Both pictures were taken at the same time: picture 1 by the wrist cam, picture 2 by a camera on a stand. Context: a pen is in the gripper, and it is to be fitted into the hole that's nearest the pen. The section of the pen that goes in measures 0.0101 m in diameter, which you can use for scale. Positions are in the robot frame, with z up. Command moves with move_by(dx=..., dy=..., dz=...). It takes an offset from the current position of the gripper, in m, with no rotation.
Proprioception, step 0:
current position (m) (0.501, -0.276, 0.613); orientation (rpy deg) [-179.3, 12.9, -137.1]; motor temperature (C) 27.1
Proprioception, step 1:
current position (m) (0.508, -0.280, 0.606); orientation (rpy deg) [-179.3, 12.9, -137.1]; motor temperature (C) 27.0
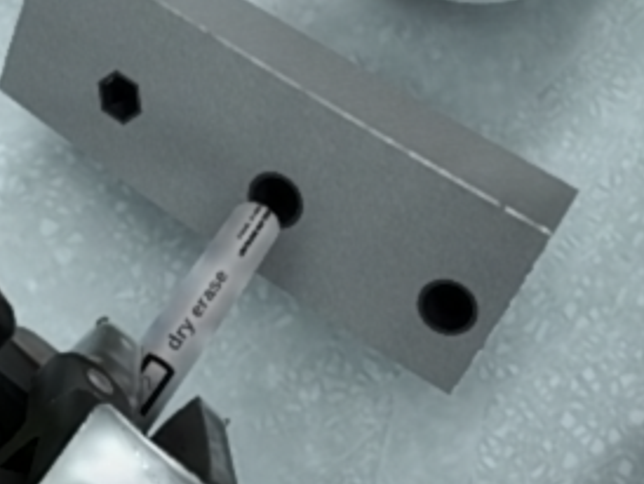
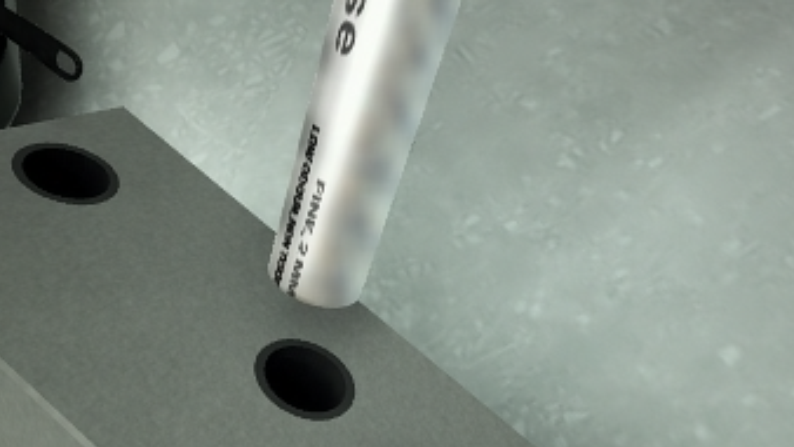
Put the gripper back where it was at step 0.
move_by(dx=-0.007, dy=0.004, dz=0.007)
